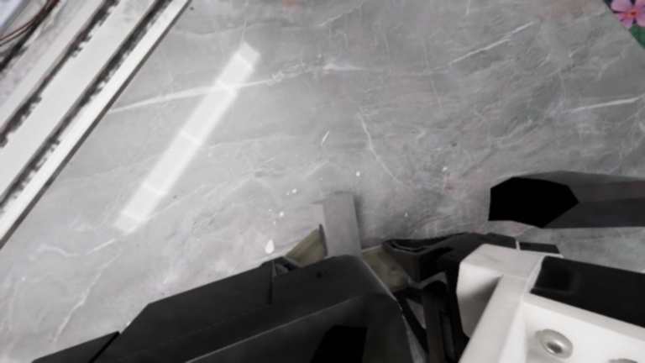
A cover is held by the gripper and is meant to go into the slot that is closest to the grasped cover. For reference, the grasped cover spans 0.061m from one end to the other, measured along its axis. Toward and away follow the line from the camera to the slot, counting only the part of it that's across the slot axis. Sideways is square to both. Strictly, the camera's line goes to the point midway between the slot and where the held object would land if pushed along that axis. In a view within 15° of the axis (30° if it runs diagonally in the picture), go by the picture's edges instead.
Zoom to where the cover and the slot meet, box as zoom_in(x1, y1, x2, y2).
zoom_in(280, 190, 380, 290)
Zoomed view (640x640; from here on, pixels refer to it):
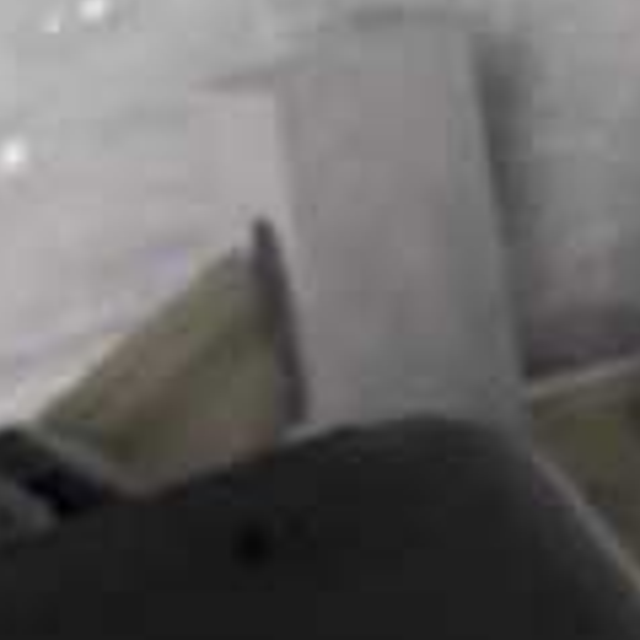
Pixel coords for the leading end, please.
(268, 328)
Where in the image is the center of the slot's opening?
(278, 323)
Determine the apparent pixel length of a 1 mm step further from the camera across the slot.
4.4
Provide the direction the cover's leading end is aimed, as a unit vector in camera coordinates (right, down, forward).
[0.50, -0.27, 0.82]
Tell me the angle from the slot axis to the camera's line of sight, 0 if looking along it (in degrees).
55.8°
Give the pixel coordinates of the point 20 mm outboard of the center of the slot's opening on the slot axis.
(151, 383)
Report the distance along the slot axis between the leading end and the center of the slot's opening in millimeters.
1.4 mm
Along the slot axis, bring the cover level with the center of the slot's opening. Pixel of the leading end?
(277, 324)
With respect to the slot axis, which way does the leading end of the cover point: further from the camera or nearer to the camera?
further
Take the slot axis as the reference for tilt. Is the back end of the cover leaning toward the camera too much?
Yes
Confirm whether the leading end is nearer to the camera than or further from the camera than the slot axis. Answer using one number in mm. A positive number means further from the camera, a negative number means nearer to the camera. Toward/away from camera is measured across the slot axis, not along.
0.3
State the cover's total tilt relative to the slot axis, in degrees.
19.4°
